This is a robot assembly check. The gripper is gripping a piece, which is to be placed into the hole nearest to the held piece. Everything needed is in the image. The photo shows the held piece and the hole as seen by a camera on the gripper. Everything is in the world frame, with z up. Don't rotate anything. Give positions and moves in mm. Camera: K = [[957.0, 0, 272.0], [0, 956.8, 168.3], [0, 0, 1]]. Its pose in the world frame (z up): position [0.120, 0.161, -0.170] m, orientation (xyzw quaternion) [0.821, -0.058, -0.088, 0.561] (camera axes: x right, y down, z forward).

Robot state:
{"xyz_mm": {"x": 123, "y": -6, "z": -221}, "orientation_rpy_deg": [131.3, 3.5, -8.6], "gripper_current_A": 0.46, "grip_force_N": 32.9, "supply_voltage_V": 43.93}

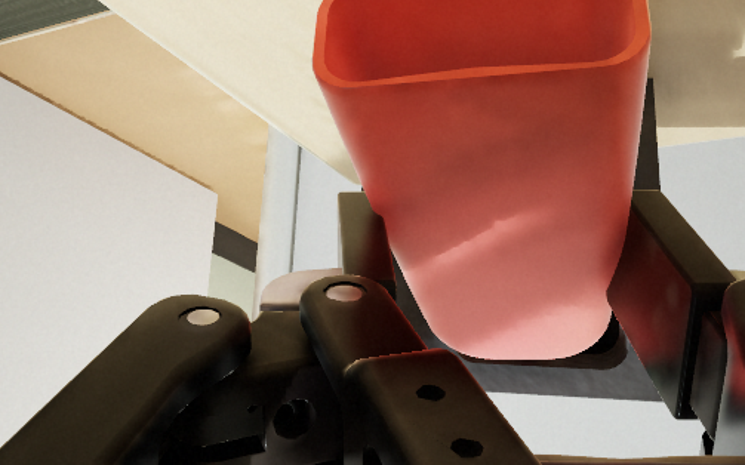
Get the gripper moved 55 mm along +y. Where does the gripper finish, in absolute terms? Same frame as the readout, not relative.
{"x": 123, "y": 49, "z": -221}
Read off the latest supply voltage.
43.93 V
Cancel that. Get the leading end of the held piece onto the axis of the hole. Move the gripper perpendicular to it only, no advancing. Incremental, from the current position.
{"x": 4, "y": 0, "z": -1}
